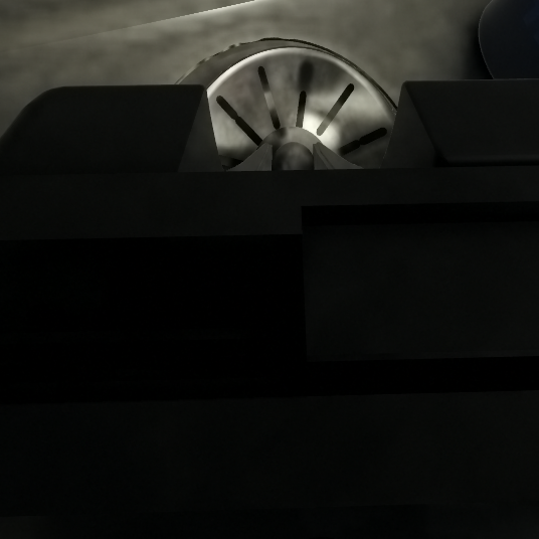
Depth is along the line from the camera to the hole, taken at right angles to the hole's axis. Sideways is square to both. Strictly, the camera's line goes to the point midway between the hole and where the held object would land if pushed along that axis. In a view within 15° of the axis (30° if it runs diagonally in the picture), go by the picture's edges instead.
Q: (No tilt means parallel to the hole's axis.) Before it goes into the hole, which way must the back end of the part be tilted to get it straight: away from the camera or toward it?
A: The back end must be tilted 16° away from the camera.

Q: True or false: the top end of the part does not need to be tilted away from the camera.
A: False
